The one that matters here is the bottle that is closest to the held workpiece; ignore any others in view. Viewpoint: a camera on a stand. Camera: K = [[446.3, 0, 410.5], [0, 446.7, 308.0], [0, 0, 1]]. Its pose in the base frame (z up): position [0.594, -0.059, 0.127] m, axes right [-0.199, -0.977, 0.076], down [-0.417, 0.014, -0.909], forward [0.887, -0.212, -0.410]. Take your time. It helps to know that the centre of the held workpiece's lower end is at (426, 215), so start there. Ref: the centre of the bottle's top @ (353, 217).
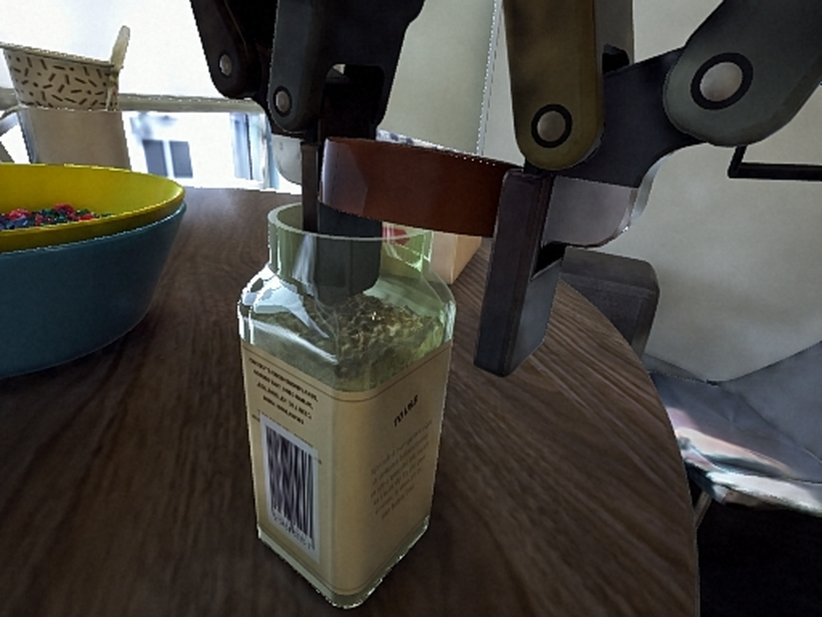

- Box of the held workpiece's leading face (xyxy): [318, 196, 533, 239]
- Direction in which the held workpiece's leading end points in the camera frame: [-0.15, 0.94, 0.30]
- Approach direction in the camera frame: [-0.08, 0.91, 0.41]
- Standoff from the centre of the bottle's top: 4.2 mm
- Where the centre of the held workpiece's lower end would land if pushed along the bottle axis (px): (424, 234)
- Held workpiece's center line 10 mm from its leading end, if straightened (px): (430, 165)
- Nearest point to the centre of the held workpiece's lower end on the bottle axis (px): (353, 199)

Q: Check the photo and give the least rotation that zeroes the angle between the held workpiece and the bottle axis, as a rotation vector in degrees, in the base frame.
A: [-6, -5, 0]

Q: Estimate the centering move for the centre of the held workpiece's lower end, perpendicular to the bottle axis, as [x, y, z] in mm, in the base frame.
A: [14.1, 13.9, 0.0]

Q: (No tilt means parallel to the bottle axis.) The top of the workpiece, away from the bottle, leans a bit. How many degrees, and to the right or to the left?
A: 5° to the right

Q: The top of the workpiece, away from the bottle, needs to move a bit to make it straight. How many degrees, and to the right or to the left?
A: 5° to the left

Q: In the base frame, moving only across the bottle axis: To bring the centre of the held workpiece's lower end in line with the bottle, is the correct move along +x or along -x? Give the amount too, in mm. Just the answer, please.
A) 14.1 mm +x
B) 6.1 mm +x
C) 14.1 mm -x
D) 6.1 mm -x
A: A

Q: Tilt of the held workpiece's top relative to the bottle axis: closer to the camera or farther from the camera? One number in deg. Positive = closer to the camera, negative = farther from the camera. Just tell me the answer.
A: -6

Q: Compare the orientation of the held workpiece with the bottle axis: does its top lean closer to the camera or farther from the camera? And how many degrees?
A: 6 deg farther

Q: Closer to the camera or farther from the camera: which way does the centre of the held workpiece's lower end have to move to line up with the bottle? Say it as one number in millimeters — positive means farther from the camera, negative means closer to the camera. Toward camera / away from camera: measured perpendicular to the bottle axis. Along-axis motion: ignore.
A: 11.6

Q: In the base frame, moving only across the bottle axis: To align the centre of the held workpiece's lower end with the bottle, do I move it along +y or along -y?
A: +y
